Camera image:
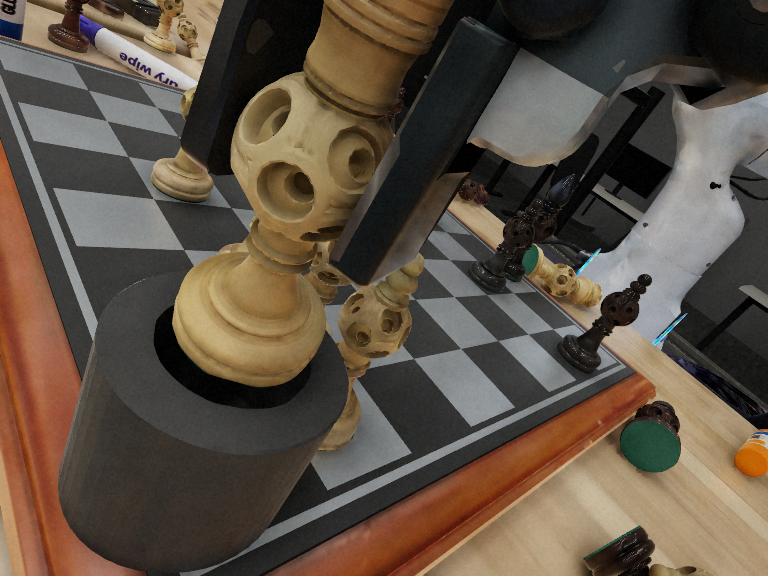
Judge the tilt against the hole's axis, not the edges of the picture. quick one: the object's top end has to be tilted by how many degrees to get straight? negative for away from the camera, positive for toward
-13°

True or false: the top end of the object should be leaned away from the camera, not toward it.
True

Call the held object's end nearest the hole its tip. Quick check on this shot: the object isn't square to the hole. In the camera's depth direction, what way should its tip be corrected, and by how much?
Toward the camera, 13°
